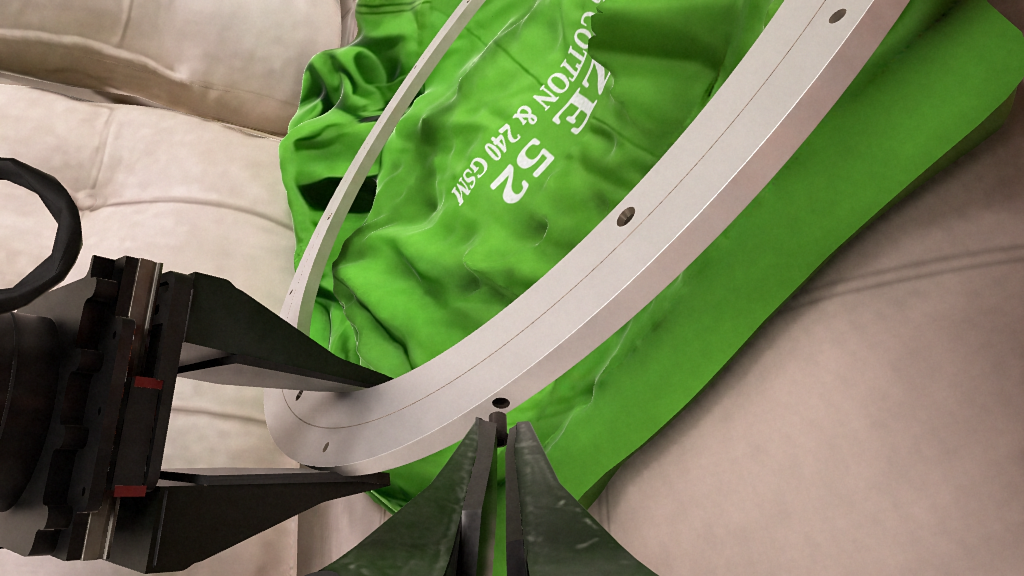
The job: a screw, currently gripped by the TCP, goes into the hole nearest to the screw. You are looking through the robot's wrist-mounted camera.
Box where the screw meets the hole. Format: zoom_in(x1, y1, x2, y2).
zoom_in(440, 350, 580, 490)
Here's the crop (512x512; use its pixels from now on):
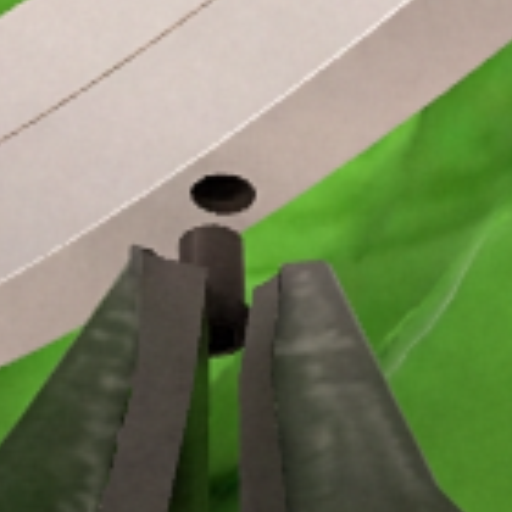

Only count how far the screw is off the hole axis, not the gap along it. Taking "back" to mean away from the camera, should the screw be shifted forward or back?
back

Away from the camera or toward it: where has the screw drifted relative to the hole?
Toward it

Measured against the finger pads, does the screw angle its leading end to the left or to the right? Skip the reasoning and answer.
left

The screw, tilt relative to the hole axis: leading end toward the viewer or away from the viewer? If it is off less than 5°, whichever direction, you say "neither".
neither

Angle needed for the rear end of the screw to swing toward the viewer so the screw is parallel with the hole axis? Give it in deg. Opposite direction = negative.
-0.8

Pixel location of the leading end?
[210, 245]

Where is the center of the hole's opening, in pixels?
[223, 194]

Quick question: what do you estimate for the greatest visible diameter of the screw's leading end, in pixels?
66 px

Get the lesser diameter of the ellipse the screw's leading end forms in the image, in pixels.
40 px

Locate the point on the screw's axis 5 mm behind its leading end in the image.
[212, 310]

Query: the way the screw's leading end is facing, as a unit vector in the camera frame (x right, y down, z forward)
[-0.04, -0.66, 0.75]

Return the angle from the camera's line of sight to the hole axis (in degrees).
52.2°

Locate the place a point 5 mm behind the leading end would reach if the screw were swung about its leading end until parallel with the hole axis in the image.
[207, 311]

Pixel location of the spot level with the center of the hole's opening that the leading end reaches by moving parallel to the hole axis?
[216, 131]
